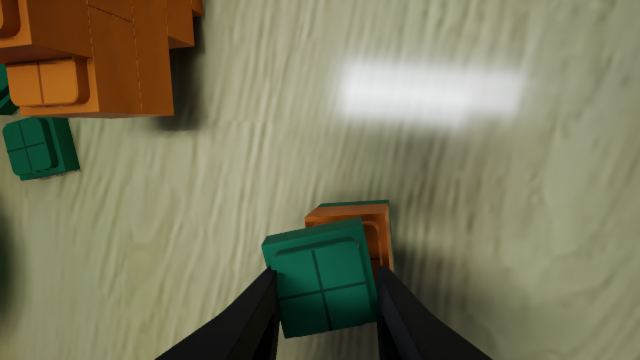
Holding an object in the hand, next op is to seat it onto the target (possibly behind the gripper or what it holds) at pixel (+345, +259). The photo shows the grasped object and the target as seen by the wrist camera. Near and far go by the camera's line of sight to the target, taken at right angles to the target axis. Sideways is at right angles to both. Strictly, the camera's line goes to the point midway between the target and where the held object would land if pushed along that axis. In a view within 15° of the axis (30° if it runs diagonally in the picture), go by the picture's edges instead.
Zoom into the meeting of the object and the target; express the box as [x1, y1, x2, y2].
[250, 170, 420, 340]
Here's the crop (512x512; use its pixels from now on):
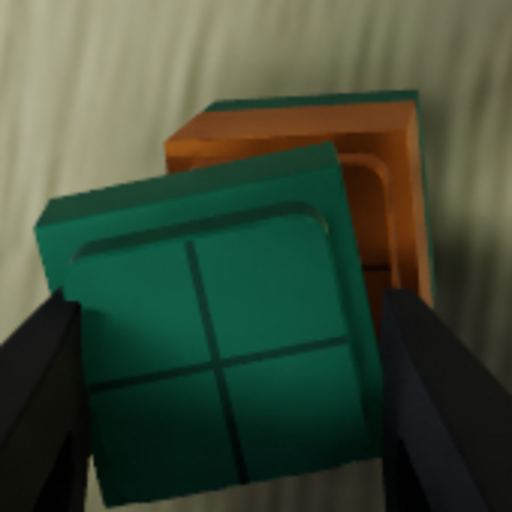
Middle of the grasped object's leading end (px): (220, 305)
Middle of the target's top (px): (287, 269)
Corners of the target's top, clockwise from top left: (172, 169), (386, 160), (404, 372), (194, 371)
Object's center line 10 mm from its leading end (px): (218, 345)
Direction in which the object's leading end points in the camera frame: [0.03, -0.16, 0.99]
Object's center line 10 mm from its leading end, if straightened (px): (198, 341)
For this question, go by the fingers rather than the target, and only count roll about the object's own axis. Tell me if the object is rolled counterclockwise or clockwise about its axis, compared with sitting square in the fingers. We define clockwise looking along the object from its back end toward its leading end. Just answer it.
Counterclockwise
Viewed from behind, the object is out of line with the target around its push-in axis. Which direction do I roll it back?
Clockwise
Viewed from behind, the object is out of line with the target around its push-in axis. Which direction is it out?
Counterclockwise
